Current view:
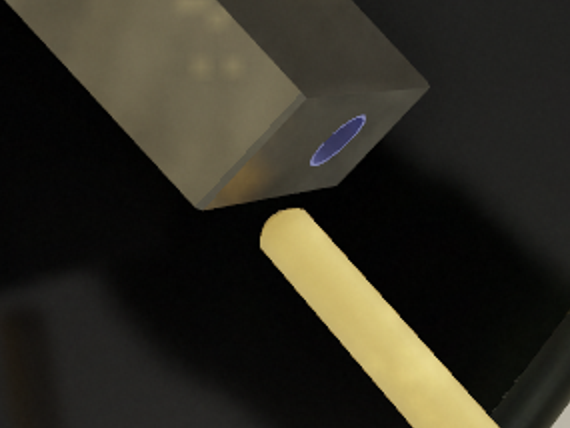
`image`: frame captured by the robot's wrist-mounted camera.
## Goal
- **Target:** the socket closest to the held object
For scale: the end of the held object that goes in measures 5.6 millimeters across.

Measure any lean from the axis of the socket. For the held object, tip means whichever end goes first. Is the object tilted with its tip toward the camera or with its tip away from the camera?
It's tilted 18° with its tip away from the camera.

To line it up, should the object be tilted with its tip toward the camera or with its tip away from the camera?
Tilt it 18° with its tip toward the camera.

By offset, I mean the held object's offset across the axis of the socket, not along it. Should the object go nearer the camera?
No

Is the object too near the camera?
Yes

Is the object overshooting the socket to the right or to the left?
left

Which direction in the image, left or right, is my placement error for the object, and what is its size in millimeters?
Left, 9.4 mm

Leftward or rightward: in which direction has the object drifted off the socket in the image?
Leftward
